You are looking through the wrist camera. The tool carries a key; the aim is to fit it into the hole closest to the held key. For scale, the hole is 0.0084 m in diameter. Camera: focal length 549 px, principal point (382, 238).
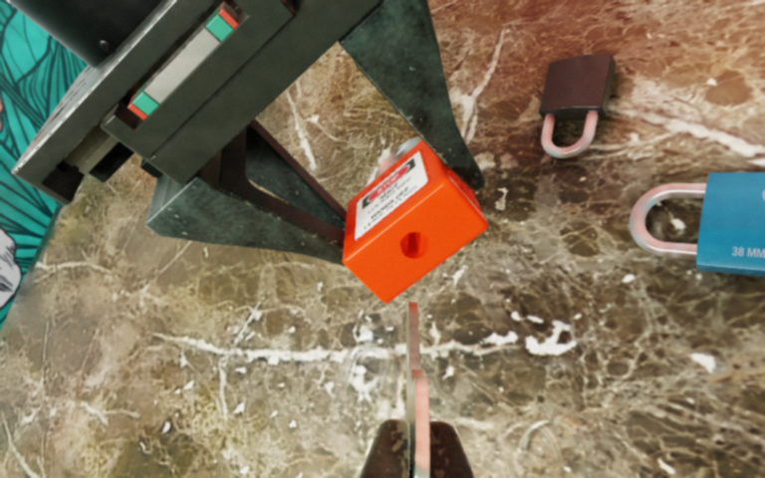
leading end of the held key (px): (411, 308)
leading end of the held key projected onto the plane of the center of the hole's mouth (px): (404, 253)
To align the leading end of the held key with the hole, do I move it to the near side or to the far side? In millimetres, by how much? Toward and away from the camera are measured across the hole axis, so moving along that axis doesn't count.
near side, 2.1 mm
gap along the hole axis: 28.6 mm
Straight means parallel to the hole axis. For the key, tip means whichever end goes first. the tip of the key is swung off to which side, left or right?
right
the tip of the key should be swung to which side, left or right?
left
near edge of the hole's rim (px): (412, 232)
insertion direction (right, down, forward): [-0.02, -0.43, 0.90]
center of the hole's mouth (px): (414, 245)
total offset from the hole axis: 3.8 mm
